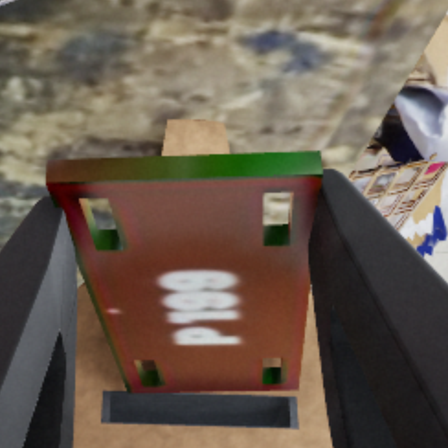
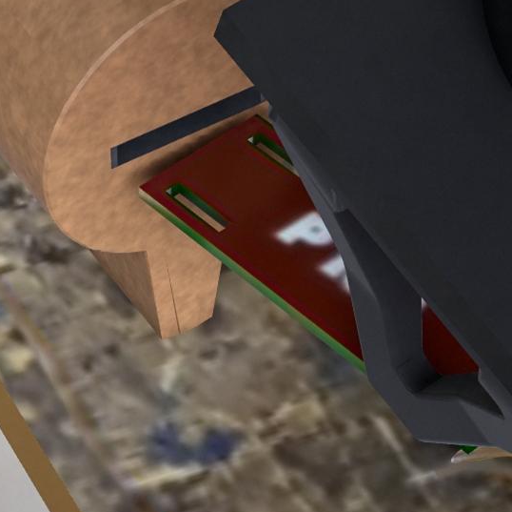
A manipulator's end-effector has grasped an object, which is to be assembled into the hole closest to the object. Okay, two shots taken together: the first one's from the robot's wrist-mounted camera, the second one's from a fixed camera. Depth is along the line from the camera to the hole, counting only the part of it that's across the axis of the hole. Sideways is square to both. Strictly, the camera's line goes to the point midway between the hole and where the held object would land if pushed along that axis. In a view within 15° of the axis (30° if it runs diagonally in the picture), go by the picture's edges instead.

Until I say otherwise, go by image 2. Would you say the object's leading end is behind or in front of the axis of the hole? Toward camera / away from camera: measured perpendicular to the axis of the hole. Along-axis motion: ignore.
behind

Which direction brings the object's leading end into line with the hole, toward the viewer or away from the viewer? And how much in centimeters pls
0.15 cm toward

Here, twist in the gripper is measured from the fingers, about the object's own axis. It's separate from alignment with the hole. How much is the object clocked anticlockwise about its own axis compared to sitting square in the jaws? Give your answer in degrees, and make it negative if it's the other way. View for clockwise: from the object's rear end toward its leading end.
-2

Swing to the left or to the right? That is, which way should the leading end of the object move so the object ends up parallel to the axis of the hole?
right

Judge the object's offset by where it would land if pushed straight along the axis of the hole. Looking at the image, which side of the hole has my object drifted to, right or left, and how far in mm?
Left, 2.6 mm

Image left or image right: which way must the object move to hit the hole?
Image right
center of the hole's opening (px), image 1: (200, 409)
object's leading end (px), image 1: (212, 383)
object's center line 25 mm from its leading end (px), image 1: (206, 336)
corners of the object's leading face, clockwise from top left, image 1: (128, 377), (297, 374), (298, 390), (128, 393)
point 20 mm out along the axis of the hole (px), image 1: (214, 369)
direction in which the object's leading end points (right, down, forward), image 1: [0.07, 0.61, 0.79]
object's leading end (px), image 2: (198, 155)
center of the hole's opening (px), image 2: (189, 124)
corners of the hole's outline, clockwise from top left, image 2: (117, 146), (261, 83), (260, 102), (117, 165)
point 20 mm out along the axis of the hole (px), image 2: (250, 190)
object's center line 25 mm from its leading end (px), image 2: (293, 225)
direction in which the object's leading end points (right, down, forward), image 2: [-0.62, -0.52, 0.59]
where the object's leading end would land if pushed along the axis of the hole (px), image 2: (182, 137)
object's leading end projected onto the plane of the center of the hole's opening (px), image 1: (208, 394)
